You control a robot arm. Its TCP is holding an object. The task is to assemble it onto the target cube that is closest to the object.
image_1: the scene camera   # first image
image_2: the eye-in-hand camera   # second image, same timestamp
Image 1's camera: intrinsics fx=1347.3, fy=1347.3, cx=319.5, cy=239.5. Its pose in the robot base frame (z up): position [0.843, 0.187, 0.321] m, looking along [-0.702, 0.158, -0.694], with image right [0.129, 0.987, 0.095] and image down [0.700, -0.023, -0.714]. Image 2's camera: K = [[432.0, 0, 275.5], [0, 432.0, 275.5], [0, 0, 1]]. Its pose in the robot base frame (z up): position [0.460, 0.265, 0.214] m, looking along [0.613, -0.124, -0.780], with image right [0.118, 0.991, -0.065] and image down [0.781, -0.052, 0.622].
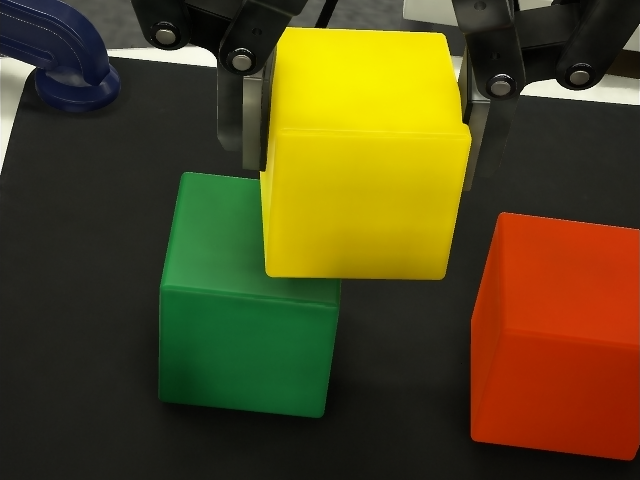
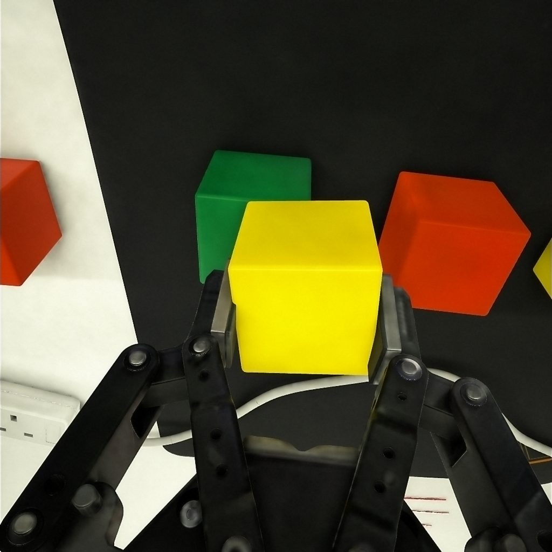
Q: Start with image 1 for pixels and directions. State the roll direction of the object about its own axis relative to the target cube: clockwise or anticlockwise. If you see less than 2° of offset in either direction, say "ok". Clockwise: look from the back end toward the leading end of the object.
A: anticlockwise
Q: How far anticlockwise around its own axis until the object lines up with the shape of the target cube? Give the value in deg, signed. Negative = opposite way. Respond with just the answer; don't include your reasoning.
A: -7
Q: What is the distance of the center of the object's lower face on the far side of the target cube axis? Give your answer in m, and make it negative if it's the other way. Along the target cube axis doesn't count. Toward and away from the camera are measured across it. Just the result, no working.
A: 0.0050
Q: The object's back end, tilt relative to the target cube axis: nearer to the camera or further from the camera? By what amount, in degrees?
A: 3° further
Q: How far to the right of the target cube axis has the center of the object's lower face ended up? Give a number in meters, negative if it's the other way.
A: 0.0254
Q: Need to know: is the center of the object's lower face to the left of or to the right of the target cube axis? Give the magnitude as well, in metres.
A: 0.0254 m right
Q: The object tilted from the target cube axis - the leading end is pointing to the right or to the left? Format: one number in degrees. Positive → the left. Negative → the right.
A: -1
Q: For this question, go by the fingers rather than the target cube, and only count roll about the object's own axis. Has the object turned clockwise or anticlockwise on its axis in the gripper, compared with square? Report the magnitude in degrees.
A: 7° anticlockwise
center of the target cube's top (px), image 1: (257, 235)
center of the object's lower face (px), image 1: (348, 222)
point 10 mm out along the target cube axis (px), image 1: (259, 209)
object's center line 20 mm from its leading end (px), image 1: (355, 167)
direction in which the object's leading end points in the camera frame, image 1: [-0.08, 0.75, 0.66]
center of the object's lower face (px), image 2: (307, 250)
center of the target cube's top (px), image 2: (250, 248)
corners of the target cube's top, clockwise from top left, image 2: (193, 194), (311, 205), (299, 294), (199, 284)
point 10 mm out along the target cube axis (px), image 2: (248, 261)
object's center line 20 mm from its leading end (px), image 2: (306, 277)
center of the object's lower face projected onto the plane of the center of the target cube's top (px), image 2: (307, 245)
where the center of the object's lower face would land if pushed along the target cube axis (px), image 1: (346, 233)
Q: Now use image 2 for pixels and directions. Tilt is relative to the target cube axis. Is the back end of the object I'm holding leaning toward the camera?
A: Yes.
